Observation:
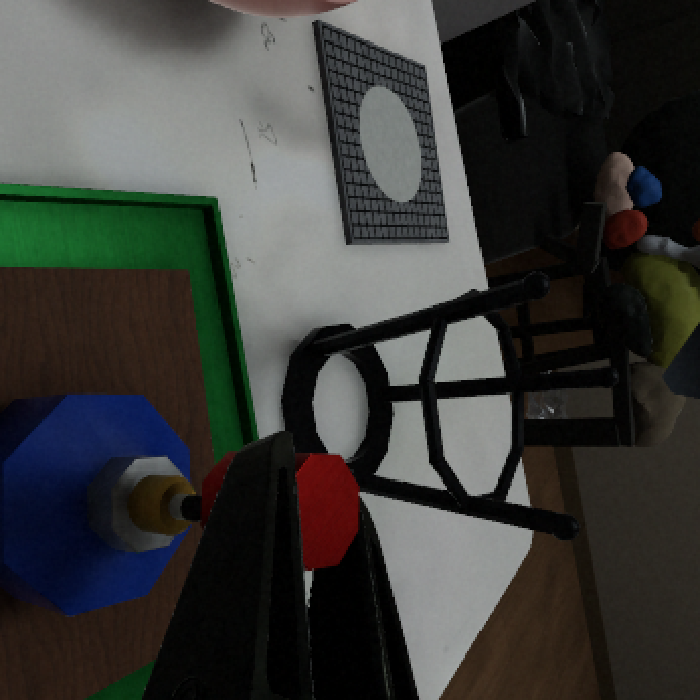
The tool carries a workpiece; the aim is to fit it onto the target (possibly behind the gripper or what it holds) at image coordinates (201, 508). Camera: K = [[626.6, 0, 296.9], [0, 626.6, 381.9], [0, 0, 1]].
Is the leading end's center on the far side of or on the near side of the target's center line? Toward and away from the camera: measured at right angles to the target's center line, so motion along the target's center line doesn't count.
near side
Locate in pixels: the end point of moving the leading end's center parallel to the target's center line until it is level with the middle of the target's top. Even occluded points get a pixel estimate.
(196, 498)
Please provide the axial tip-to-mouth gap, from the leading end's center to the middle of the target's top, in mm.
16.3 mm
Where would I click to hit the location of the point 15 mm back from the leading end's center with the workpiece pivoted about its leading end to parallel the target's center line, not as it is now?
(286, 506)
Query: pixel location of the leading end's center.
(240, 501)
